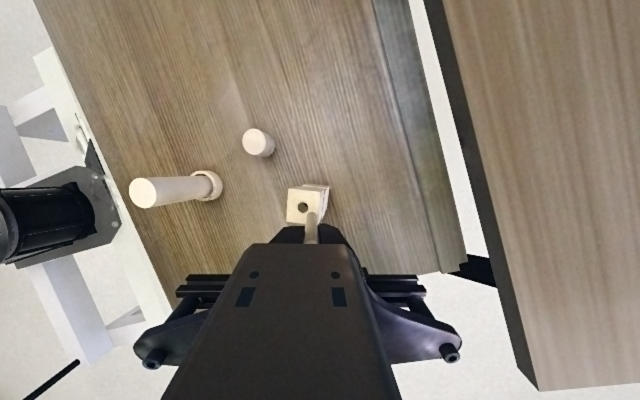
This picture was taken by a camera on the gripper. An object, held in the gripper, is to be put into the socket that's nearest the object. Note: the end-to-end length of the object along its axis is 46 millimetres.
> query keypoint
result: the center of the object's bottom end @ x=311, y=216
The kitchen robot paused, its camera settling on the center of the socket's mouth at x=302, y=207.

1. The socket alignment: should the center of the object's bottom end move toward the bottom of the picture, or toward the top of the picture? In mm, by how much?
4.8 mm up
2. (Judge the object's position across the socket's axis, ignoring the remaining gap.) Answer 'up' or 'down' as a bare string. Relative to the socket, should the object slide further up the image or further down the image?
up
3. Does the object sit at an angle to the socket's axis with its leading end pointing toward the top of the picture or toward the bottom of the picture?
Up
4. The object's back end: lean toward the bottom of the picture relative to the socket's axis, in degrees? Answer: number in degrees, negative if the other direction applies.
8
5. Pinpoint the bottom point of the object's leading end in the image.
x=311, y=221
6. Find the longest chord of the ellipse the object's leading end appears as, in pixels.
11
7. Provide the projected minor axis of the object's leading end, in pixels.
10
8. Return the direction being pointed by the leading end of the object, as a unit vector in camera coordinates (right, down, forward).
[-0.03, -0.29, 0.96]
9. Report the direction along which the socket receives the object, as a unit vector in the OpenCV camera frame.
[0.12, -0.15, 0.98]
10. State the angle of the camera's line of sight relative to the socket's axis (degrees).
16
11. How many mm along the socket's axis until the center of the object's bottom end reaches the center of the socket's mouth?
Can't tell exactly from this far: probably 1 to 18 mm. A closer look would settle it.
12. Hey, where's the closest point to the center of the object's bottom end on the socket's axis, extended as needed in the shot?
x=299, y=210
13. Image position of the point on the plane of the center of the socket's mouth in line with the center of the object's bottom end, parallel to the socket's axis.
x=313, y=213
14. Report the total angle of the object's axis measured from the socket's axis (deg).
12
